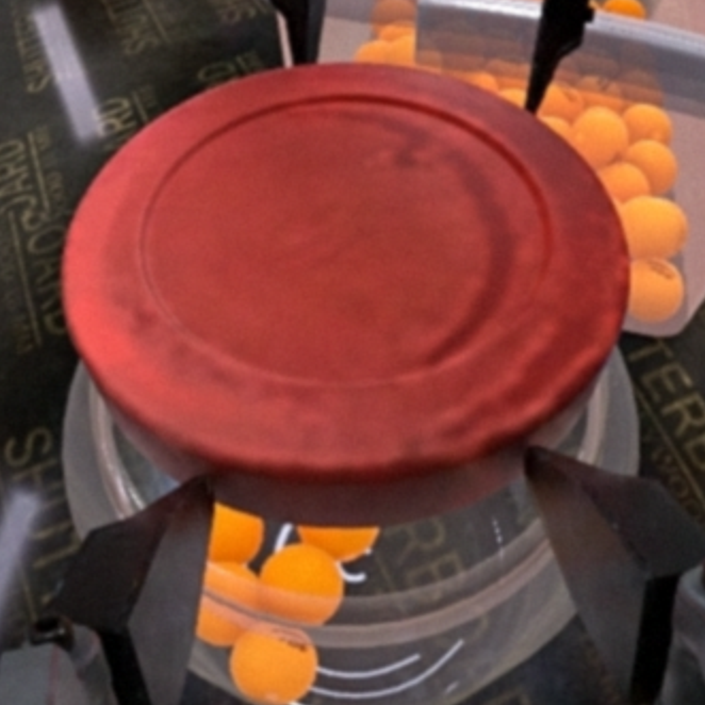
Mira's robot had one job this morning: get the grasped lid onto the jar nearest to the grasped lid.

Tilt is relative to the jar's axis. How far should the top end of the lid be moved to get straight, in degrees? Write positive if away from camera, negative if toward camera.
-2.8°
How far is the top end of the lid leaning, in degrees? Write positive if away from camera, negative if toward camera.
+2.8°
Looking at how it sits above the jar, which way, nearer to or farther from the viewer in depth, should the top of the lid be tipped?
Toward the viewer
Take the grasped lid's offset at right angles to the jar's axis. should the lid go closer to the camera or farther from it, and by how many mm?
closer to the camera, 8.4 mm
